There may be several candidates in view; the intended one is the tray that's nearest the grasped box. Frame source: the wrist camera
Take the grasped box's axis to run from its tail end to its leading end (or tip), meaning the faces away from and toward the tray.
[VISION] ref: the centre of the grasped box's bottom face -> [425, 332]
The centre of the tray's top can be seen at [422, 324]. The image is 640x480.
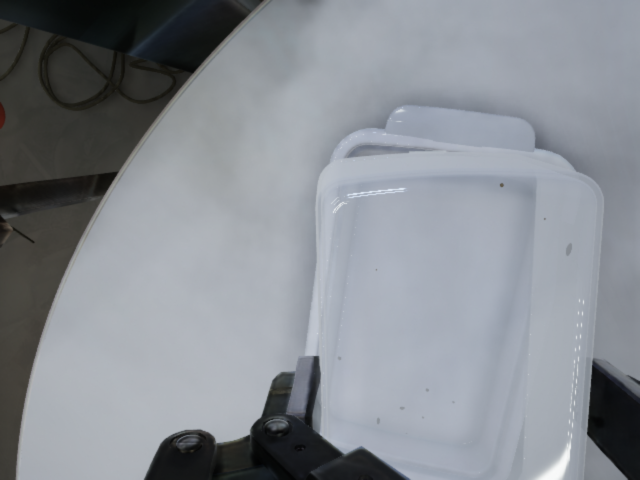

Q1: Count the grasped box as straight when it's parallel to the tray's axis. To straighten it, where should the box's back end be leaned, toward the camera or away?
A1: It should be leaned away from the camera.

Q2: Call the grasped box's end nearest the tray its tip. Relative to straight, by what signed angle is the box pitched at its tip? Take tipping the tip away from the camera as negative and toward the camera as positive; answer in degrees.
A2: -2°

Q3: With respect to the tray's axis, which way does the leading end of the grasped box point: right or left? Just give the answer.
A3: left

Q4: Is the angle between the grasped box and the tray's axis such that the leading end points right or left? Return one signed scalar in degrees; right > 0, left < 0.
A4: -7

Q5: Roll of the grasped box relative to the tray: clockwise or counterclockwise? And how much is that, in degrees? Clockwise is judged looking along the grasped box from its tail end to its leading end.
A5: 9° counterclockwise

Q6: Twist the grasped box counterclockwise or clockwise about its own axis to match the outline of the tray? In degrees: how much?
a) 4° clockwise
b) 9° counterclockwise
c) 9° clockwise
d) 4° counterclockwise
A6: c
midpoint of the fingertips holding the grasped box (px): [438, 367]
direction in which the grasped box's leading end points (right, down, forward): [0.08, -0.17, 0.98]
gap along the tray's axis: 10 mm
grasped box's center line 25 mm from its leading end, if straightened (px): [426, 359]
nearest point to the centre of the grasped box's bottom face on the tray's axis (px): [423, 332]
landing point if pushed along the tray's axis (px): [424, 323]
